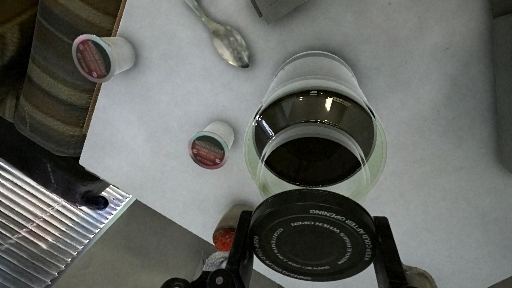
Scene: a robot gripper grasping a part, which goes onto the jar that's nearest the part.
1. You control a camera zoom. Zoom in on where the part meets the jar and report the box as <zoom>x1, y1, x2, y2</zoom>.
<zoom>170, 48, 410, 288</zoom>
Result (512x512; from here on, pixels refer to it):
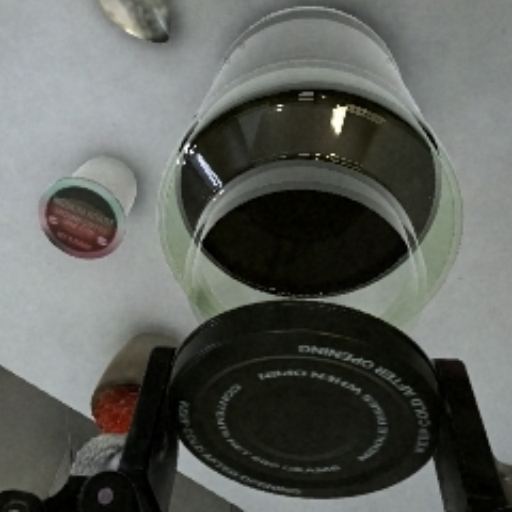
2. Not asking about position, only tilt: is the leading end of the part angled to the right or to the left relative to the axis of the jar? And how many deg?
1 deg left
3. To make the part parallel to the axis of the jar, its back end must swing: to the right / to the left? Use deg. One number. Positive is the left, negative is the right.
+1
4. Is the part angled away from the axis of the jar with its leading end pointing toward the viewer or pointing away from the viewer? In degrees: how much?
8 deg toward
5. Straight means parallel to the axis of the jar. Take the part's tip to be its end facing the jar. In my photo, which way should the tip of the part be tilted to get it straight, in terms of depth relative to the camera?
Away from the camera
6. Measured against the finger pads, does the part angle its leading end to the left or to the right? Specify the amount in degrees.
0 deg
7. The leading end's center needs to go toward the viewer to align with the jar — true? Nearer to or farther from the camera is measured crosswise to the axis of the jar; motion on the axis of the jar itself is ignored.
Yes
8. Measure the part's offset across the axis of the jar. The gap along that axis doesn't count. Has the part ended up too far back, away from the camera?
Yes
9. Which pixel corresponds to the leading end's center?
(299, 393)
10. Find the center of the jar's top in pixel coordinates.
(300, 289)
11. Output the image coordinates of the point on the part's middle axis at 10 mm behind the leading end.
(299, 428)
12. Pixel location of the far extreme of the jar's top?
(299, 380)
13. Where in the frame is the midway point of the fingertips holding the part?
(299, 355)
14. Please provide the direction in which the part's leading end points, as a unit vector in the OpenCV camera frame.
[0.16, -0.57, 0.81]
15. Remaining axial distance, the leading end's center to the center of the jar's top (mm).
10.3 mm
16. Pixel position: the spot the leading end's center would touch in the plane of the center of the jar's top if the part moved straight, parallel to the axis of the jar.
(299, 366)
